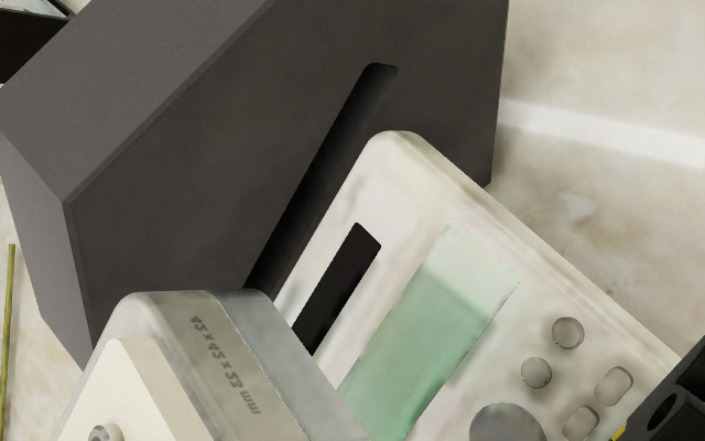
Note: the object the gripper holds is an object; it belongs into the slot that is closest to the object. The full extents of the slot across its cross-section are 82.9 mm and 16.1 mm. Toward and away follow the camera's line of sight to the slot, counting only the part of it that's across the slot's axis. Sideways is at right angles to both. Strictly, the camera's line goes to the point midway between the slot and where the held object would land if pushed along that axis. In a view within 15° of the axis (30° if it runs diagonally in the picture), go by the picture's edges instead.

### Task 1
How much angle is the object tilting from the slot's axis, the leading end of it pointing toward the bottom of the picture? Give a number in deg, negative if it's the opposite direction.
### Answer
-1

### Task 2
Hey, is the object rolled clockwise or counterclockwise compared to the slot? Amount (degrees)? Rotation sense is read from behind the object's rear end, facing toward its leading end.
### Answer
1° counterclockwise

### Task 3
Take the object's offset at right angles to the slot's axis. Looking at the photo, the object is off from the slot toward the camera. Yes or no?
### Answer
Yes

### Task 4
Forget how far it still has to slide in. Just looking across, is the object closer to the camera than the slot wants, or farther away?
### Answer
closer

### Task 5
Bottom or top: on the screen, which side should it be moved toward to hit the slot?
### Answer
top

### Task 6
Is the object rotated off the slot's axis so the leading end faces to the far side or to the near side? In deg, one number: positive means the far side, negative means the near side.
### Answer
0

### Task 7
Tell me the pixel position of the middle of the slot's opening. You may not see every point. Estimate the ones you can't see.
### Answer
[312, 191]

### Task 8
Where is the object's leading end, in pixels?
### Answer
[319, 239]

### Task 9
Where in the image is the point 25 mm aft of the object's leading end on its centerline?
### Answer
[380, 301]

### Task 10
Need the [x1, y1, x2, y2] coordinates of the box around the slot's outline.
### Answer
[231, 61, 401, 306]

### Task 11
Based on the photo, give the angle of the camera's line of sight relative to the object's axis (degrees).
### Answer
64

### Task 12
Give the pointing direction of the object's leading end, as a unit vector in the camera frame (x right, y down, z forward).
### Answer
[-0.65, -0.63, 0.43]

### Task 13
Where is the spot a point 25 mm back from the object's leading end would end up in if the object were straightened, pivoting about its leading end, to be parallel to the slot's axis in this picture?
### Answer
[382, 300]

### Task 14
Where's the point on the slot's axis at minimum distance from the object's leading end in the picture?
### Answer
[344, 220]

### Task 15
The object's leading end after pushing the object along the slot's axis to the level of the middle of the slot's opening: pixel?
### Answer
[288, 209]

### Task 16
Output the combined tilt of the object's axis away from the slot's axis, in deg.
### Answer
1
